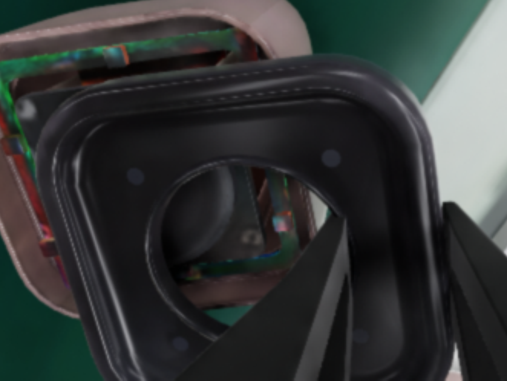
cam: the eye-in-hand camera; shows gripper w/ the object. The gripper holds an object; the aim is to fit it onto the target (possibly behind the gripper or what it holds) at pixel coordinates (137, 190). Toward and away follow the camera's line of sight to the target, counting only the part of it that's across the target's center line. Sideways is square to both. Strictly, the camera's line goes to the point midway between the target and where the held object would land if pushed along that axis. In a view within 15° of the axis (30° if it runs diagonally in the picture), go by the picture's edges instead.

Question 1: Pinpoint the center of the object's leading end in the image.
(256, 246)

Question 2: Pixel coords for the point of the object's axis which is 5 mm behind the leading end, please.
(249, 259)

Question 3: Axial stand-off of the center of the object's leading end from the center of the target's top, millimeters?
6.4 mm

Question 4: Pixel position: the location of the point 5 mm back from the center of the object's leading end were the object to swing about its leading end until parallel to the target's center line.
(251, 260)

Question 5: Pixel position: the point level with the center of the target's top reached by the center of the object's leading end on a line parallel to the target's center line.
(262, 230)

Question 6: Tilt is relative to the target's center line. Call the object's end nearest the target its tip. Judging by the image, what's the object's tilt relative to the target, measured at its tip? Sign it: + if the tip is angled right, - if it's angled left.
6.2°

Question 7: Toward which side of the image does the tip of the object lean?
Right

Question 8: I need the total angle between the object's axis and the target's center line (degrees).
6.2
